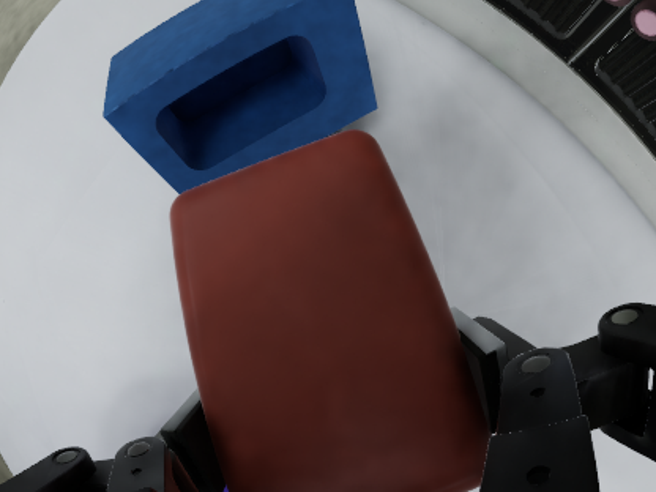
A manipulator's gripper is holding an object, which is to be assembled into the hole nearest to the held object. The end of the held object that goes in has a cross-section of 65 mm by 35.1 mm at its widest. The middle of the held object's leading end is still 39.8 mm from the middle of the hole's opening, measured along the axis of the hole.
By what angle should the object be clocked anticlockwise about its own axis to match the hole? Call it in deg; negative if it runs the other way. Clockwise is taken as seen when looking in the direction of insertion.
1
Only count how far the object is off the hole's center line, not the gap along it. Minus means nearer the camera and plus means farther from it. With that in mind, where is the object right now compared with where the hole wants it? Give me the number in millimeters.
+1.6 mm
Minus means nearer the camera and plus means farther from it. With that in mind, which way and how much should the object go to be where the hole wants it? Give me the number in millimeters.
-1.6 mm
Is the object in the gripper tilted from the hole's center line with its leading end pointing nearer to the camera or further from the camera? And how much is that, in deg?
Nearer, 10 deg
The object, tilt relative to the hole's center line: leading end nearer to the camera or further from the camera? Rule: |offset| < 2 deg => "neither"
Nearer
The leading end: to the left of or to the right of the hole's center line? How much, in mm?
Left, 2.5 mm
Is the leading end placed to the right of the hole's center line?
No
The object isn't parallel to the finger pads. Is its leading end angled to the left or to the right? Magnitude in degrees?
Left, 1 deg
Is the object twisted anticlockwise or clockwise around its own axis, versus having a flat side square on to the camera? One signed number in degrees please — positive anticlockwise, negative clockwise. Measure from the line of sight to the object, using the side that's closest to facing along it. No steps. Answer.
10
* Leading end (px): (274, 179)
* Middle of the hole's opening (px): (245, 106)
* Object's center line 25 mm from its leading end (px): (295, 252)
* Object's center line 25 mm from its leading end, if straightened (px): (307, 240)
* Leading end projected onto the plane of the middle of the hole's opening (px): (240, 112)
